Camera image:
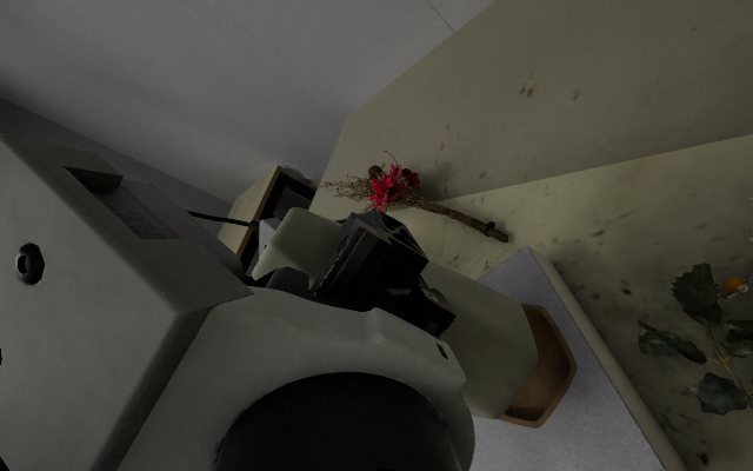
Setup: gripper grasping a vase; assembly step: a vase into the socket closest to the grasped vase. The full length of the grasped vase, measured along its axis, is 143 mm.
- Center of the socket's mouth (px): (510, 358)

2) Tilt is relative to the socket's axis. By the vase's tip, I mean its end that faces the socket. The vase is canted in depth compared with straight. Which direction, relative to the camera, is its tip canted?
Toward the camera
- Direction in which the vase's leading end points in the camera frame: [0.84, 0.50, 0.22]
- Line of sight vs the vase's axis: 51°

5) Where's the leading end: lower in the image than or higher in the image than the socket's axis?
Lower

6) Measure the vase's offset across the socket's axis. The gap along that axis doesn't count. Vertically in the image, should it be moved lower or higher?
Higher
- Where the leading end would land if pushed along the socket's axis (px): (520, 368)
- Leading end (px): (487, 355)
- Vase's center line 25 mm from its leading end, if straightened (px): (461, 346)

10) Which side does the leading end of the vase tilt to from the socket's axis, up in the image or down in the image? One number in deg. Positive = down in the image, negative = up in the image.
7

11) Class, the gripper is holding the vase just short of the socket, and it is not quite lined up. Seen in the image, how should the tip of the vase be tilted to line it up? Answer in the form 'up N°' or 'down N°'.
up 7°
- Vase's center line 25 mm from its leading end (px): (455, 338)

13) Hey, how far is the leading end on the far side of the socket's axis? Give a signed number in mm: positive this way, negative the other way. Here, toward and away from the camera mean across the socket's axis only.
-8.4

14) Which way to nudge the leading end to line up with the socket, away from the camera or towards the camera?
Away
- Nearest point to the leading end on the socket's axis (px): (477, 346)
